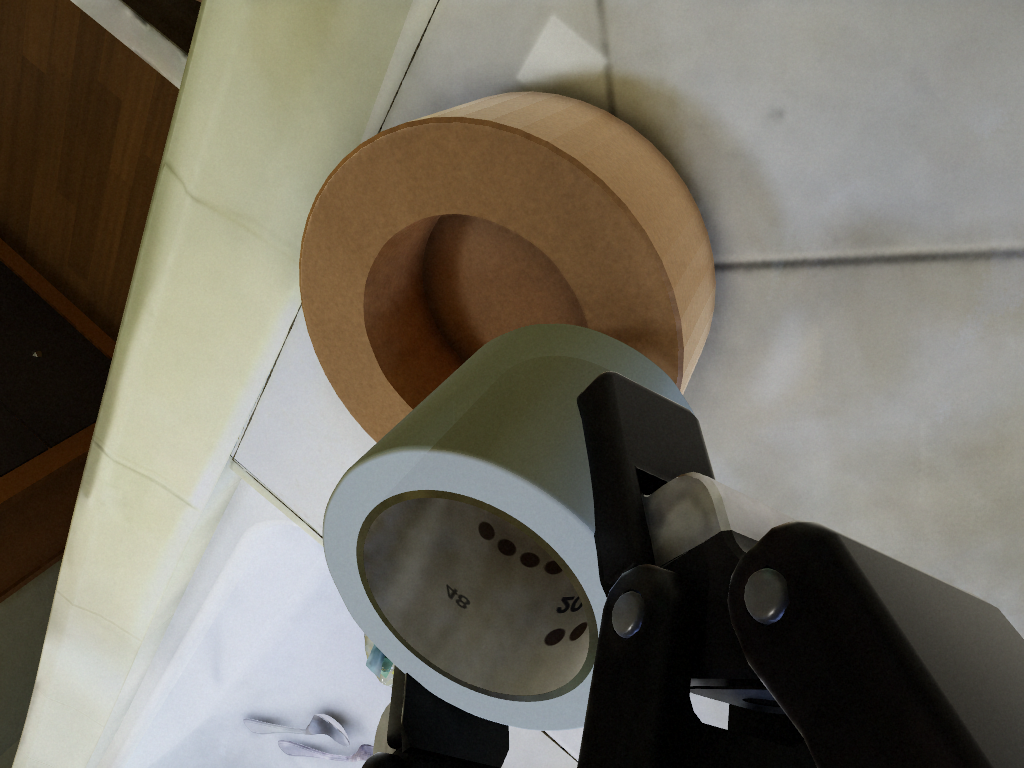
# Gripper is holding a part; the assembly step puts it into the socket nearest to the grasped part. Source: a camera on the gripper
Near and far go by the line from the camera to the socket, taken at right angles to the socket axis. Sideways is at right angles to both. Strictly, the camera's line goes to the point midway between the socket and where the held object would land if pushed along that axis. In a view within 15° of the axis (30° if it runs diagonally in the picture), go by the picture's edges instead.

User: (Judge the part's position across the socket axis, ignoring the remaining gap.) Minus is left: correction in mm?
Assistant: -32.2 mm
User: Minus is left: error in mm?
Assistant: 32.2 mm
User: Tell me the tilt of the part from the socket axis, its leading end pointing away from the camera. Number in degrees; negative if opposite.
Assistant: 1
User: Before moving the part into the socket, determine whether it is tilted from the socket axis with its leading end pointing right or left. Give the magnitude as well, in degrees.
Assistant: right, 1 degree
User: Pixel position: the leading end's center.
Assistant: (570, 446)
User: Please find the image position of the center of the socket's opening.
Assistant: (470, 339)
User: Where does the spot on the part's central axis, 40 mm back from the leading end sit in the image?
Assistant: (490, 570)
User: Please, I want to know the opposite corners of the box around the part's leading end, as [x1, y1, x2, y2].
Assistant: [452, 321, 707, 553]
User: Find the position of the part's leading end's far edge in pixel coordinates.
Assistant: (503, 514)
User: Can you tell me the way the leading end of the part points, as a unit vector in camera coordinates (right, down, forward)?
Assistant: [0.40, -0.45, 0.80]
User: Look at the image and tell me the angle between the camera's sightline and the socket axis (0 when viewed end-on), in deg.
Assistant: 37 degrees
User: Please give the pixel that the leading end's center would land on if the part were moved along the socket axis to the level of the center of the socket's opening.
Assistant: (588, 418)
